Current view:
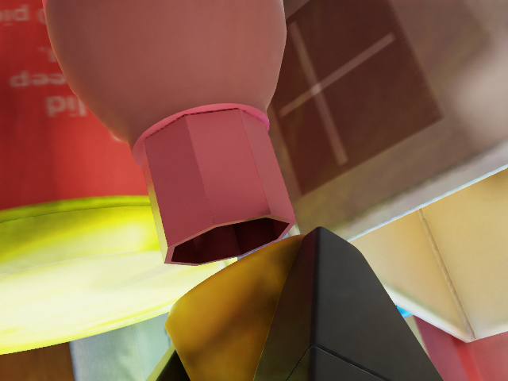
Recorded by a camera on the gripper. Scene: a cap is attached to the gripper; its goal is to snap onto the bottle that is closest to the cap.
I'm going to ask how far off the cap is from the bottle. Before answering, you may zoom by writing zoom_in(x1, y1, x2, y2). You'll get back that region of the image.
zoom_in(100, 71, 410, 381)
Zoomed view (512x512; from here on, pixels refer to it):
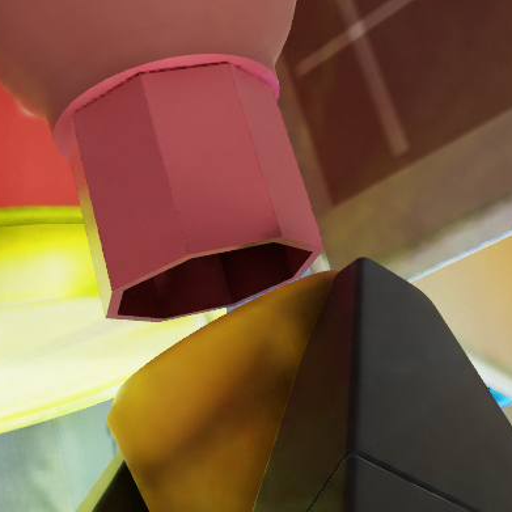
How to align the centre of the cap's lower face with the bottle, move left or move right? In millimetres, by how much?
left, 0.3 mm
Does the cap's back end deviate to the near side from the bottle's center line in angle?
no
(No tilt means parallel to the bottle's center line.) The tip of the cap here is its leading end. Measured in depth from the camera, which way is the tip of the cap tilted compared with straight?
Toward the camera
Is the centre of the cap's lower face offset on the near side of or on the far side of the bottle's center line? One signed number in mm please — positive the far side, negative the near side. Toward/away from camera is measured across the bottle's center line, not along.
-3.6
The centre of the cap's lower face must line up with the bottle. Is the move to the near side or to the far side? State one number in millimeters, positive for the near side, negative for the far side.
-3.6
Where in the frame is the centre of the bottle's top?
[214, 283]
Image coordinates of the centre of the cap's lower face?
[231, 336]
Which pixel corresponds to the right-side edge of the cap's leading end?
[352, 269]
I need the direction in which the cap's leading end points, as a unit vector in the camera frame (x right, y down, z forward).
[-0.48, -0.83, 0.28]
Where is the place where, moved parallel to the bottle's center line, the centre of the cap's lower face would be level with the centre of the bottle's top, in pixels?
[214, 275]
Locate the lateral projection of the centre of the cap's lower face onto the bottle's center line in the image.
[230, 342]
